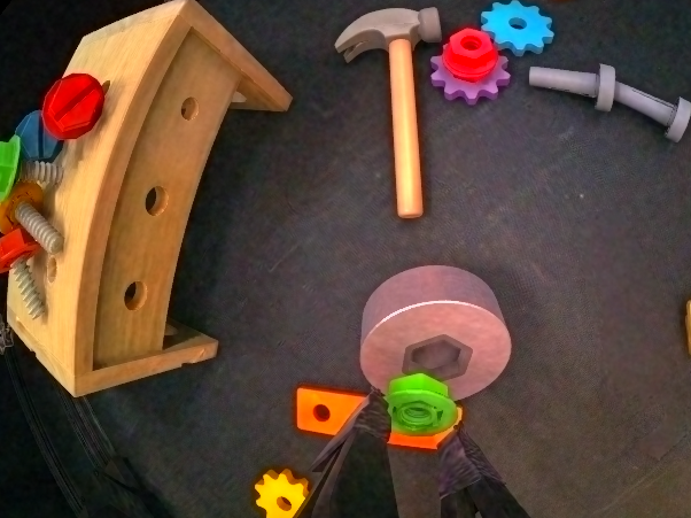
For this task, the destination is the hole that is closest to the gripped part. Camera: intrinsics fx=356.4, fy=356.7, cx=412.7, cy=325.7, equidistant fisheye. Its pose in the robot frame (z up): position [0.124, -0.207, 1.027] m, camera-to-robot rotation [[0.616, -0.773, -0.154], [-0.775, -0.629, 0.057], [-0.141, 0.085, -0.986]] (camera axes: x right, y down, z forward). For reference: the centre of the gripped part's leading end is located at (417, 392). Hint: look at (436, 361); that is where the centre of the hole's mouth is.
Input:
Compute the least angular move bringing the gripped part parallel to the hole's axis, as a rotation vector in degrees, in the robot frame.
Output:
[4, 2, 3]

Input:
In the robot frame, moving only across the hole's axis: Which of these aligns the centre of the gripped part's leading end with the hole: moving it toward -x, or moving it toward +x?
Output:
+x

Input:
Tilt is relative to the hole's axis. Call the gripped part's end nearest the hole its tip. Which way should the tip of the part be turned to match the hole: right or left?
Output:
Left

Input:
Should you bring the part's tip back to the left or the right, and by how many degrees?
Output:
The left, 5.5°

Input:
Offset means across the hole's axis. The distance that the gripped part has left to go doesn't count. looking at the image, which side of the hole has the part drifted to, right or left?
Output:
left

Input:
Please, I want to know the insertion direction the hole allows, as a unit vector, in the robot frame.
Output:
[0.37, 0.52, -0.77]

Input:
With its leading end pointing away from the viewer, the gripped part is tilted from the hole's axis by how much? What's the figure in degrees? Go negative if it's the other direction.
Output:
0.8

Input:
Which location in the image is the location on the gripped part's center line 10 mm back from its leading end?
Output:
(416, 411)

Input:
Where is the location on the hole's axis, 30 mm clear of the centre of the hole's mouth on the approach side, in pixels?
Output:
(444, 415)

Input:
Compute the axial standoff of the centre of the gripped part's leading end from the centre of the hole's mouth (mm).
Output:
17 mm

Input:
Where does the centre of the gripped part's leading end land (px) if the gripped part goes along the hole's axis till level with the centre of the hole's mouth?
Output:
(414, 363)

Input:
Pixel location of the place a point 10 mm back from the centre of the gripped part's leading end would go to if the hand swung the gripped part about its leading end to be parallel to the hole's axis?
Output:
(418, 411)
